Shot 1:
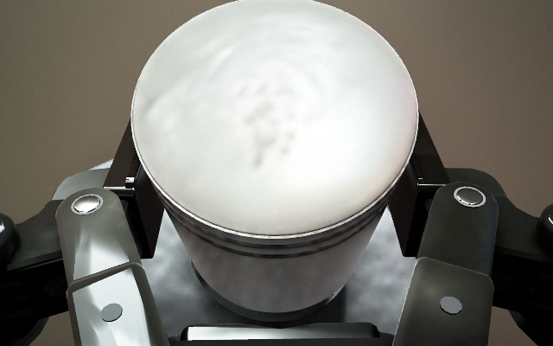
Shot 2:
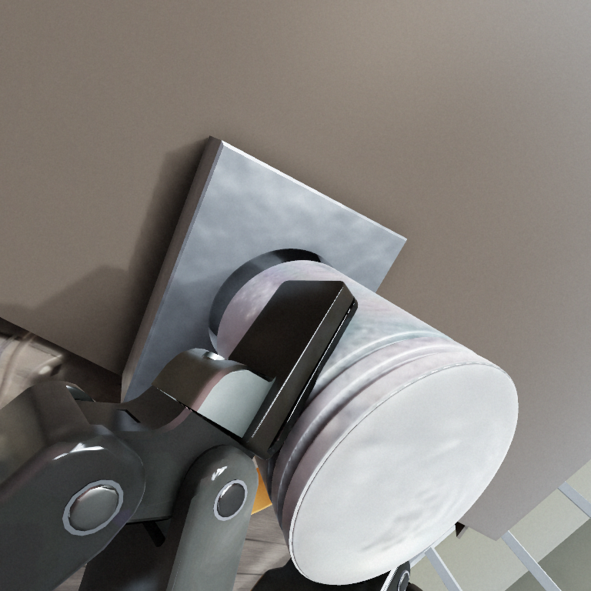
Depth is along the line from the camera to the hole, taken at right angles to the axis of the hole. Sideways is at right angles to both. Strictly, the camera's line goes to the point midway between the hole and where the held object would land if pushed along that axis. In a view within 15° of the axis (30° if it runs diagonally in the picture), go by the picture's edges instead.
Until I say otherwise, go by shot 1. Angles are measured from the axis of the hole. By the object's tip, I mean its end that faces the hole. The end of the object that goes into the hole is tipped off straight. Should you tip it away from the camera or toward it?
away

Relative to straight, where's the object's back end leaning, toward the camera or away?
It's leaning away from the camera.

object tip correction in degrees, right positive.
-6
